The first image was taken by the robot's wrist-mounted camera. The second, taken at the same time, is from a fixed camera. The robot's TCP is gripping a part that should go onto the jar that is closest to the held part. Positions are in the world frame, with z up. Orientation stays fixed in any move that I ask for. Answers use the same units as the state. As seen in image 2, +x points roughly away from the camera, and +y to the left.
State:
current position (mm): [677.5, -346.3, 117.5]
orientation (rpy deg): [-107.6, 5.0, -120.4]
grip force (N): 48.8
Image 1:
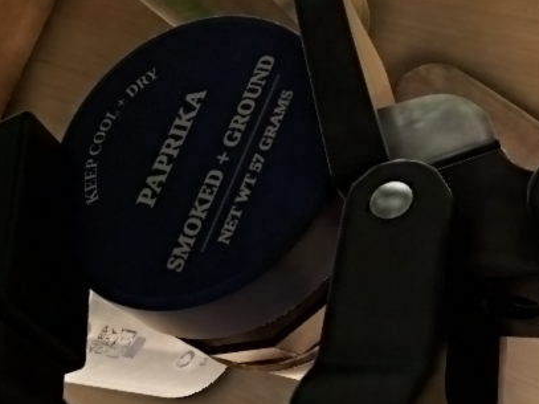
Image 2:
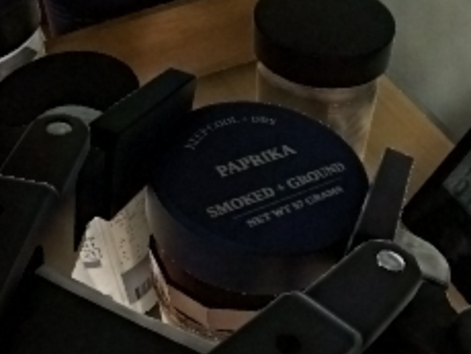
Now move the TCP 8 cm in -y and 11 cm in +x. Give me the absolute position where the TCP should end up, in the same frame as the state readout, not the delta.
[787.5, -426.3, 117.5]
